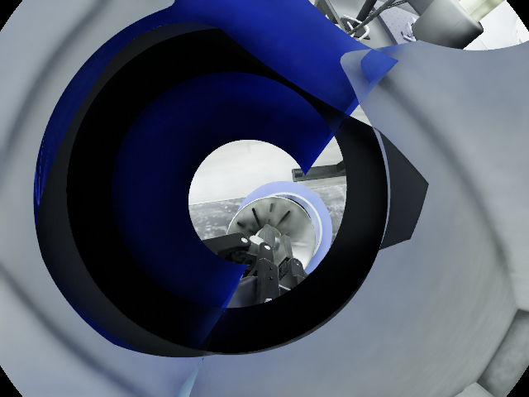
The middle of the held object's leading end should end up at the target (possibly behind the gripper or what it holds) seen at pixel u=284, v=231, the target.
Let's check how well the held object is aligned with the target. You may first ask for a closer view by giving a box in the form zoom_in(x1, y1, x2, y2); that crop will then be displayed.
zoom_in(160, 140, 370, 350)
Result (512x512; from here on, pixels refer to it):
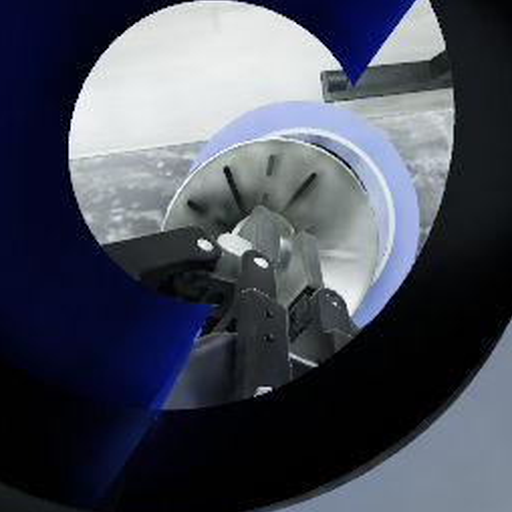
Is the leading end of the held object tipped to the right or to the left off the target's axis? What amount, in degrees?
Left, 9 degrees
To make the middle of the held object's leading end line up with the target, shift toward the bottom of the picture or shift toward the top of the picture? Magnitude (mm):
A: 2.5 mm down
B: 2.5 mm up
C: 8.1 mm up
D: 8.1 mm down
C
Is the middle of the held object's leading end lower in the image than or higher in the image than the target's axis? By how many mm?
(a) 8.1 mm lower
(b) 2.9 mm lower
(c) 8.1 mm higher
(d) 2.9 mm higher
a
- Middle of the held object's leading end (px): (263, 246)
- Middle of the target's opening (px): (303, 224)
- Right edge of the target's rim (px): (390, 222)
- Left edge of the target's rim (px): (211, 224)
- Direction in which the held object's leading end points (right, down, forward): [-0.24, 0.03, 0.97]
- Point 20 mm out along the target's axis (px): (313, 226)
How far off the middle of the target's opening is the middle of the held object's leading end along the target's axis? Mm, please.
Hard to tell from nearly end-on: about 0 to 19 mm. A look from the side would help.
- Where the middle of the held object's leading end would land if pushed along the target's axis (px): (260, 244)
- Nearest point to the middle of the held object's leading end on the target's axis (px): (307, 225)
